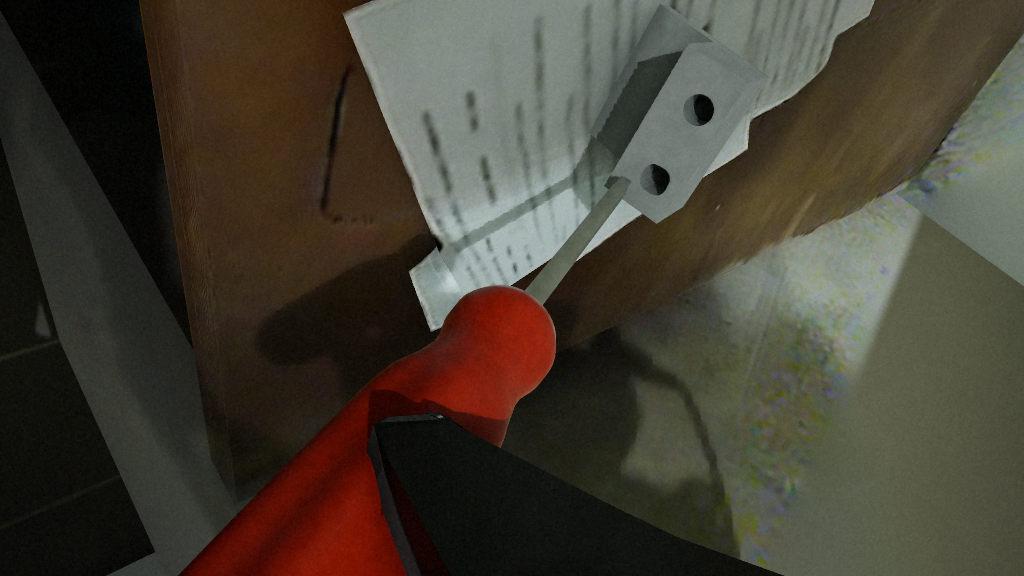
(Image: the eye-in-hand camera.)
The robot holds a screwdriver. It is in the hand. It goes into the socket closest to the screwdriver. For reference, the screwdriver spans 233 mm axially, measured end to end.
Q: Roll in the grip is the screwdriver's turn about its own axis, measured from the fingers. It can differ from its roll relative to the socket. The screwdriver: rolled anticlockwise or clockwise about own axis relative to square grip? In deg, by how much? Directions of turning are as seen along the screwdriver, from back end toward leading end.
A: Anticlockwise, 3°
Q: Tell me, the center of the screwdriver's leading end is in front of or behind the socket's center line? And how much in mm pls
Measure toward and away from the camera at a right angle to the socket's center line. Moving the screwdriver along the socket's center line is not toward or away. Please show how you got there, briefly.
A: Leading end at (627, 179), socket at (654, 179)
Gap along the axis ≈ 4.4 mm
Pushed straight in, it lands at (631, 177)
Its miss has a component of 19.9 px away from the viewer
Scale that way ≈ 2.55 px/mm
Offset = 19.9 / 2.55 = 7.8 mm
=> Behind, 7.8 mm
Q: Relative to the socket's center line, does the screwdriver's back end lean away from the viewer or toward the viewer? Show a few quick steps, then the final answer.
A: Leading end at (627, 179)
50 mm back along its center line: (592, 223)
If it were straight, that would be at (567, 206)
The difference has a component of 13.9 px toward the viewer
At about 2.84 px/mm, that's 13.9 / 2.84 = 4.9 mm
Its back end leans asin(4.9 / 50) = 6° that way, so its leading end points away from the viewer
=> Toward
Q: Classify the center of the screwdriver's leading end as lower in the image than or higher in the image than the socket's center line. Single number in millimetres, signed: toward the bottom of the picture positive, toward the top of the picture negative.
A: -4.4
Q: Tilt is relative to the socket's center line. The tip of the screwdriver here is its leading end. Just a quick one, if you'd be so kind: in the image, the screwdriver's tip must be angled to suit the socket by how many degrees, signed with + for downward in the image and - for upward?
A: +9°
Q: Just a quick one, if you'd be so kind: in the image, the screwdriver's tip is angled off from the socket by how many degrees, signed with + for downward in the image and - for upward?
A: -9°
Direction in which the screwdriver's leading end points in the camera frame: [0.35, -0.40, 0.85]
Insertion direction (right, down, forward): [0.50, -0.29, 0.82]
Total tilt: 11°
